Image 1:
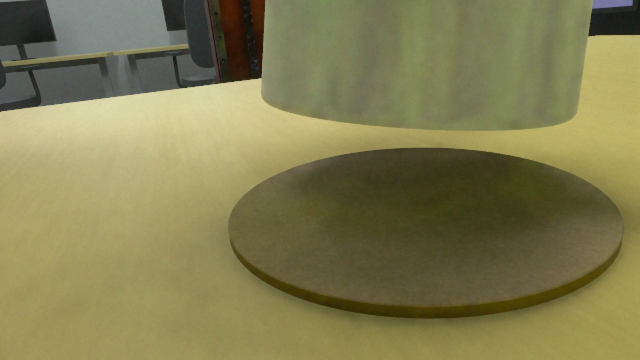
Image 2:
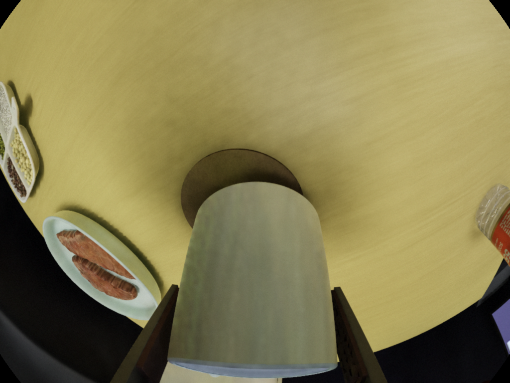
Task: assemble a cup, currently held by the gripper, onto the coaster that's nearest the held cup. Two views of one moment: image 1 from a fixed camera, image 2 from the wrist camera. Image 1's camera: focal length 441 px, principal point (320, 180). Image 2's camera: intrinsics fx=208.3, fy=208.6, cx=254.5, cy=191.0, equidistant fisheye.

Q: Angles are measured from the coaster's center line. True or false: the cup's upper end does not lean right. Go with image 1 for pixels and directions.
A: false
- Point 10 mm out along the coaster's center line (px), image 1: (407, 162)
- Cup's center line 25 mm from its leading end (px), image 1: (417, 12)
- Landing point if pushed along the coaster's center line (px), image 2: (259, 213)
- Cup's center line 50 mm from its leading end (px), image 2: (254, 299)
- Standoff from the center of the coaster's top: 23 mm
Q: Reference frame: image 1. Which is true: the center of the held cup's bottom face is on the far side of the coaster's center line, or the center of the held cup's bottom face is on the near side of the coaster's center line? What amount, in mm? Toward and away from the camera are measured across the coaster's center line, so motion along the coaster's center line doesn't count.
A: Far side, 15 mm
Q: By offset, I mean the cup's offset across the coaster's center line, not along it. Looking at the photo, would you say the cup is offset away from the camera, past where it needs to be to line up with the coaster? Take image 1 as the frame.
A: Yes
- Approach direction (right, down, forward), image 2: [0.09, -0.50, 0.86]
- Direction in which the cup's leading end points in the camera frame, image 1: [-0.03, 0.95, 0.30]
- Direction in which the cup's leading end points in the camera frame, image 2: [0.03, -0.59, 0.81]
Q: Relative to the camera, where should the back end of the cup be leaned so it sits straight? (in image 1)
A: Toward the camera
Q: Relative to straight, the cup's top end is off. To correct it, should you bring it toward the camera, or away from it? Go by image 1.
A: toward
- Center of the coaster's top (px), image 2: (240, 211)
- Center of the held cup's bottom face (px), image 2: (257, 232)
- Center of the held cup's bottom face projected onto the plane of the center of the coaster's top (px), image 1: (410, 178)
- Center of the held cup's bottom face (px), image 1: (408, 103)
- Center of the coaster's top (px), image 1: (408, 196)
